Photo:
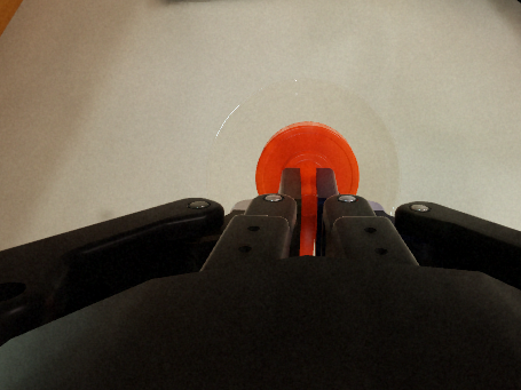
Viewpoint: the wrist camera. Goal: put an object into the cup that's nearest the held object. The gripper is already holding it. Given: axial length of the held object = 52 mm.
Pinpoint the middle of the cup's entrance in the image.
(305, 169)
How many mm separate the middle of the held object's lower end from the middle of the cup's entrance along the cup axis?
Can't tell exactly from nearly end-on: roughly 7 to 30 mm. A look from the side would help.
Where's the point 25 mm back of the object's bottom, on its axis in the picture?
(307, 187)
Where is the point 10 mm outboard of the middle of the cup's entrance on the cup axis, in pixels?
(305, 165)
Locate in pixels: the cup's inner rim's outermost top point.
(306, 81)
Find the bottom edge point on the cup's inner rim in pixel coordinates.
(303, 271)
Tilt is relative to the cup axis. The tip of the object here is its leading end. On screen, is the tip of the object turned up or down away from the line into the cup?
up
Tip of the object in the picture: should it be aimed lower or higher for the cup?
lower
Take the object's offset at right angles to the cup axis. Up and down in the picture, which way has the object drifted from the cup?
Down
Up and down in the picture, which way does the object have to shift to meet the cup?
Up
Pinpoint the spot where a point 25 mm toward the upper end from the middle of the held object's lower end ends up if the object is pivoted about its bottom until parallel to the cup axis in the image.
(307, 163)
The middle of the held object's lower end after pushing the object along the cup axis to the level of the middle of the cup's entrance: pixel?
(307, 180)
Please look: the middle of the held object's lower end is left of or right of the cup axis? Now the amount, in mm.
1.1 mm right
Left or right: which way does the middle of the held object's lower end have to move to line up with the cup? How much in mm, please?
1.1 mm left
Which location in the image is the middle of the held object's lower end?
(307, 173)
